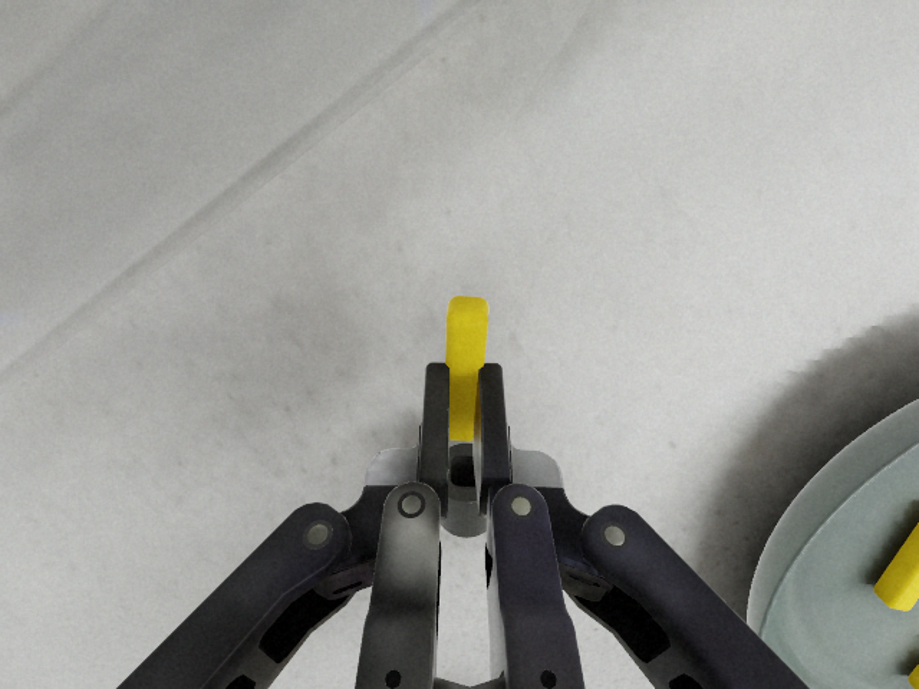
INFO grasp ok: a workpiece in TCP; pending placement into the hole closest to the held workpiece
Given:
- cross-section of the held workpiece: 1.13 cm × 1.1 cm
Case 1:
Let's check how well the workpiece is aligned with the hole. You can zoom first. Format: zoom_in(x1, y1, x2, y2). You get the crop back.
zoom_in(330, 250, 590, 510)
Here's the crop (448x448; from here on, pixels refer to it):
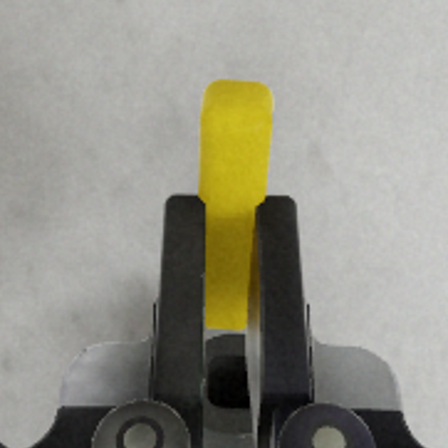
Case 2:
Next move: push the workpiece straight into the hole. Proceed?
Not yet. Shift the workpiece 2.9 mm right and 3.4 mm away from the camera. Then push it straight in.
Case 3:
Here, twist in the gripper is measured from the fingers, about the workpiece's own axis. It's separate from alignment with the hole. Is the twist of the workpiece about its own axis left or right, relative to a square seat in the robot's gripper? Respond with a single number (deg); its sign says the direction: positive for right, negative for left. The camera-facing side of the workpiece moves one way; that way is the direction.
-3.8
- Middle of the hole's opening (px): (237, 381)
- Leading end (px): (225, 311)
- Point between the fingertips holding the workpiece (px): (228, 231)
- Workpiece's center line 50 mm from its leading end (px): (237, 108)
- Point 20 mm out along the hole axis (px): (239, 325)
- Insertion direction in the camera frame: [-0.01, 0.75, 0.66]
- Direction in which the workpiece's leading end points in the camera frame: [-0.03, 0.74, 0.67]
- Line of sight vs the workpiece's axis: 37.3°
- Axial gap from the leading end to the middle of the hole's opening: 28.6 mm
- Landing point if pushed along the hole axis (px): (223, 394)
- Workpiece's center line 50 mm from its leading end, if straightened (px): (230, 105)
